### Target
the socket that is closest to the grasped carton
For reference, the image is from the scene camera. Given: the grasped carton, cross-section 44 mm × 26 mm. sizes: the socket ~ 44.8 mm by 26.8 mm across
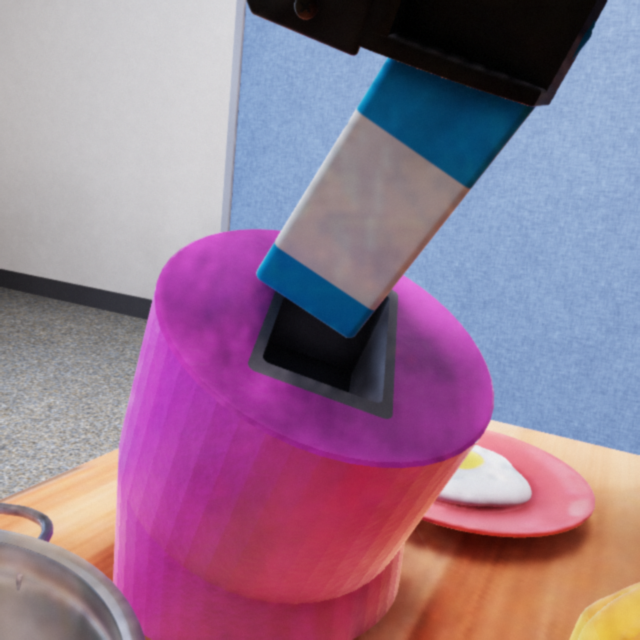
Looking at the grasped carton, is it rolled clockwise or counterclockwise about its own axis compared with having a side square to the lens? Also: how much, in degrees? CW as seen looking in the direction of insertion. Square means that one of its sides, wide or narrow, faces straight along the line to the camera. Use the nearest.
2 degrees counterclockwise
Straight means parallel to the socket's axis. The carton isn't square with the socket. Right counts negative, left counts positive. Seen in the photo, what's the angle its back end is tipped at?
-11°
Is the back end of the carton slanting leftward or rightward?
It slants rightward.
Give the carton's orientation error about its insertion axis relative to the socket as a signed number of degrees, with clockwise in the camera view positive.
7°
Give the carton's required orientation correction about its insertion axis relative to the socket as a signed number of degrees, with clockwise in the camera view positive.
-7°
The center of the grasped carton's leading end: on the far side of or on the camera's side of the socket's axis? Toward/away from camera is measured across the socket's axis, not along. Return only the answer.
Far side
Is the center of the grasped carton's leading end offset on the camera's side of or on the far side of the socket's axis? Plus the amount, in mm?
13 mm to the far side
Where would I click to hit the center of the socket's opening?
(334, 323)
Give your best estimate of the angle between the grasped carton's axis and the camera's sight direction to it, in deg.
63
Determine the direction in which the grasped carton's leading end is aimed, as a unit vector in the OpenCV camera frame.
[-0.50, 0.69, 0.52]
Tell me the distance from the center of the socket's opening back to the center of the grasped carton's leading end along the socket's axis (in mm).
5
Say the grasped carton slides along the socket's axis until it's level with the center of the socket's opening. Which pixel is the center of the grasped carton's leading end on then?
(317, 287)
